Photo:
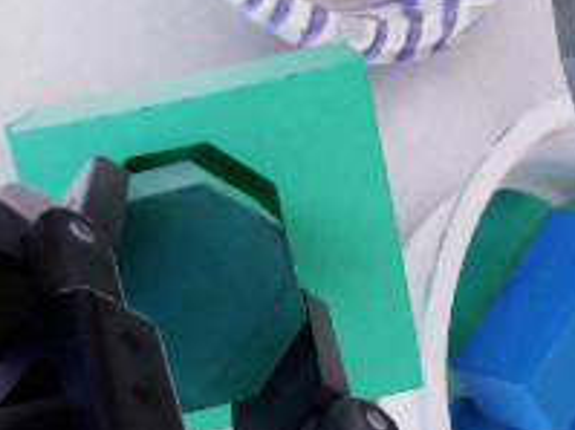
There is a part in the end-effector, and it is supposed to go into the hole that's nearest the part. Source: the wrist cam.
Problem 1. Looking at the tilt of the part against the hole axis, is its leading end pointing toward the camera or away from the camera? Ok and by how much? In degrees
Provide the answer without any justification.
Away, 8 degrees

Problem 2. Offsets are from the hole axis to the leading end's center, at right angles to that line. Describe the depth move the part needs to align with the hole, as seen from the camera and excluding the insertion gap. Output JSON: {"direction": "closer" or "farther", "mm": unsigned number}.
{"direction": "closer", "mm": 2.7}

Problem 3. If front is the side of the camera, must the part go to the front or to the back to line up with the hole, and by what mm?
To the front, 2.7 mm.

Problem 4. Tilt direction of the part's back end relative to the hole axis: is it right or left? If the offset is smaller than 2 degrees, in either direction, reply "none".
Right
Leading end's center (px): x=171, y=260
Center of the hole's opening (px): x=187, y=242
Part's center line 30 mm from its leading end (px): x=180, y=292
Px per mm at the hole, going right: 4.8
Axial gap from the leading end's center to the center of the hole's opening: 6.1 mm
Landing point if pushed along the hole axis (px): x=173, y=252
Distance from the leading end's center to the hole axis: 3.7 mm
